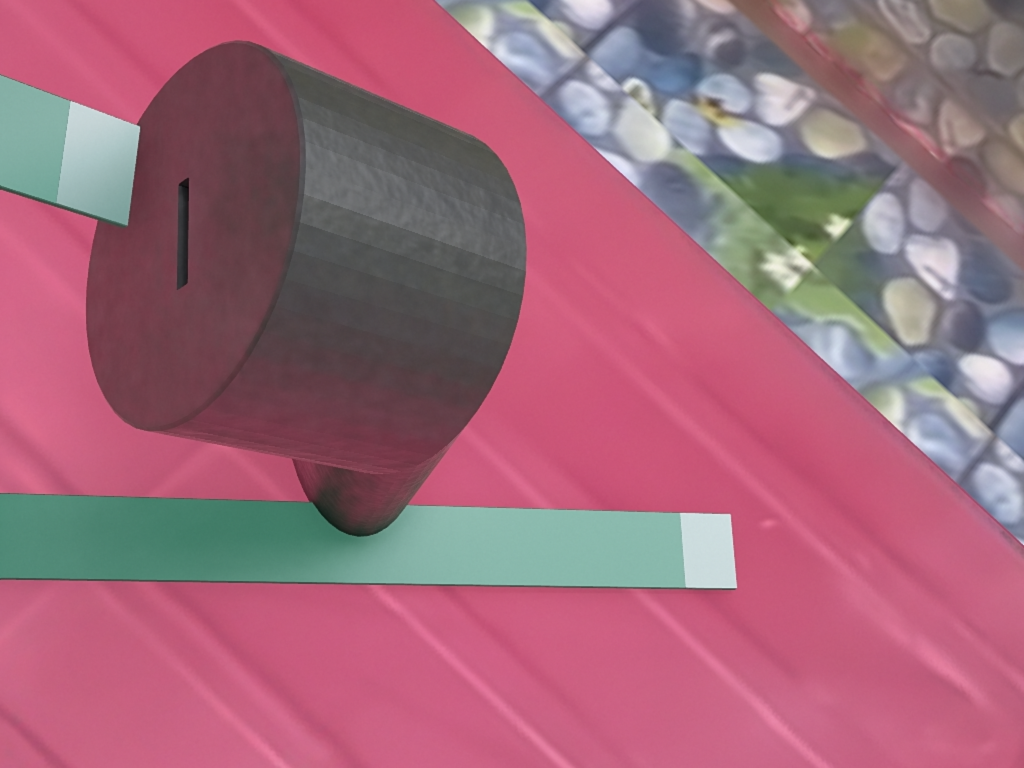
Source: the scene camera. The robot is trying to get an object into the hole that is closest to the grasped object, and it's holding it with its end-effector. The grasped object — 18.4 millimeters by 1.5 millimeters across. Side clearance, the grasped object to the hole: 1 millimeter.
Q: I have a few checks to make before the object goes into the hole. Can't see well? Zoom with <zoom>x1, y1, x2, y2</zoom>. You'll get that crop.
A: <zoom>0, 20, 350, 370</zoom>
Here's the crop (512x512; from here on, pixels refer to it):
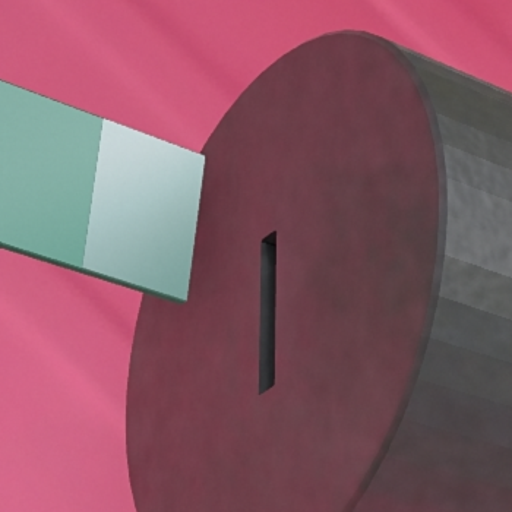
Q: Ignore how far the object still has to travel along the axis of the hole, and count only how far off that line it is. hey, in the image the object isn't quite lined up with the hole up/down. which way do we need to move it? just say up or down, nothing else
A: down
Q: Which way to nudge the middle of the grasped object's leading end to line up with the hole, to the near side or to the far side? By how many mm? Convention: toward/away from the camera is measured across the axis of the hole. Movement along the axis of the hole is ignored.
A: near side, 7 mm
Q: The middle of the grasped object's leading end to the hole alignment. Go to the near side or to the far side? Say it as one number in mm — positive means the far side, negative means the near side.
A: -7
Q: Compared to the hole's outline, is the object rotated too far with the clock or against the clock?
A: with
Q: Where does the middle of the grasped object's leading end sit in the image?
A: (192, 229)
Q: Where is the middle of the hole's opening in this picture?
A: (267, 311)
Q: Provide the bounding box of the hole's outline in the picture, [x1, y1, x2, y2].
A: [258, 228, 276, 395]
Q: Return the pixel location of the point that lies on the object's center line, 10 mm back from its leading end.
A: (114, 202)
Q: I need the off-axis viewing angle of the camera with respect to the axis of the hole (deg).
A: 62°
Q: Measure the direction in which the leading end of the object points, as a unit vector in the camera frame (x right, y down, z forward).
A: [0.71, 0.20, 0.68]
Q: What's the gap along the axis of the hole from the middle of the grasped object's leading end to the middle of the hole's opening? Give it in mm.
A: 8 mm
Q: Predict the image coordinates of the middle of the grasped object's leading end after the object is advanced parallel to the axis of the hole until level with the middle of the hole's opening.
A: (256, 249)
